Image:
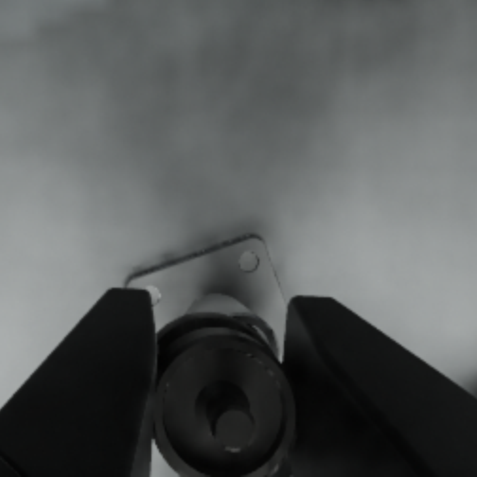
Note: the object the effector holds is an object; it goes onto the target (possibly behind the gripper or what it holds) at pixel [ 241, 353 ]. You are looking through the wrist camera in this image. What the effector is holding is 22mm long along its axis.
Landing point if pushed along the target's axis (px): [205, 383]
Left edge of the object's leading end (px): [135, 384]

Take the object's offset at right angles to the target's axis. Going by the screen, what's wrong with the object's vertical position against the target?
It's low
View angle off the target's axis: 14 degrees
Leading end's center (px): [207, 385]
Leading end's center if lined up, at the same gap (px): [242, 355]
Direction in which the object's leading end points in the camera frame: [0.03, 0.16, 0.99]

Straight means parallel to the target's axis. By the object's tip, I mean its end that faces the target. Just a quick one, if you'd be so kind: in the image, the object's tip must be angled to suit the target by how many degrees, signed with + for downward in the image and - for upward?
-2°

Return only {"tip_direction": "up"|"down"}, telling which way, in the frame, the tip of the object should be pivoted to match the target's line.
{"tip_direction": "up"}

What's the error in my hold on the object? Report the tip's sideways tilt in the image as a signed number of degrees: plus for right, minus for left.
3°

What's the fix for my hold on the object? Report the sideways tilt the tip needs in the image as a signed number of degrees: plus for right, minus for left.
-3°
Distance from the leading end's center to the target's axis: 5 mm
